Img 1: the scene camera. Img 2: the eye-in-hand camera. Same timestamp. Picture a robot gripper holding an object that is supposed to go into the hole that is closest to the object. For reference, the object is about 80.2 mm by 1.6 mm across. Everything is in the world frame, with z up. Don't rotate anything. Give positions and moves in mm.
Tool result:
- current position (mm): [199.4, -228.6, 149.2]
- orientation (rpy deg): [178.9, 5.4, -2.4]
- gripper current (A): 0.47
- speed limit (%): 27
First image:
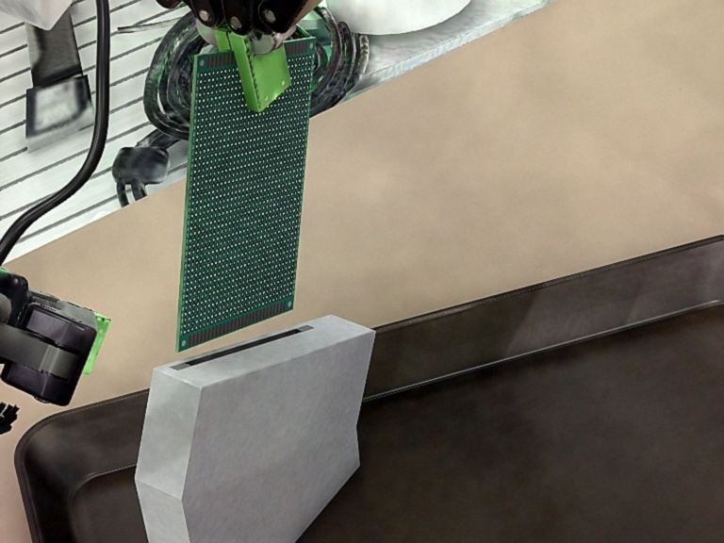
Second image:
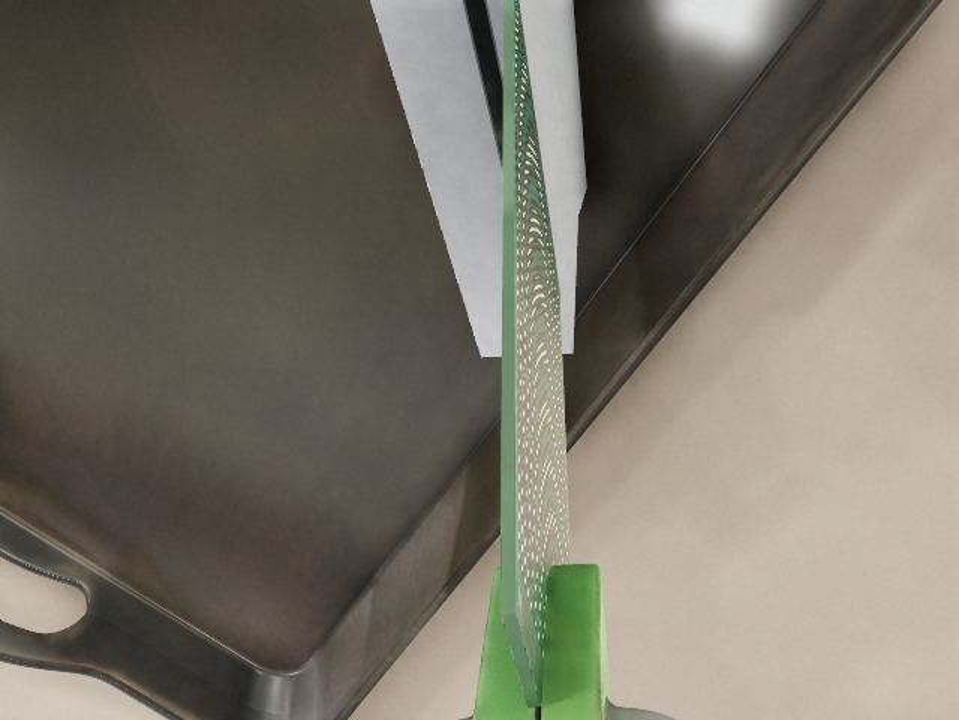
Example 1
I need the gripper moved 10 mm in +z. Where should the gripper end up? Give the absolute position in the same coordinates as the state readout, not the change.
[199.4, -228.6, 159.2]
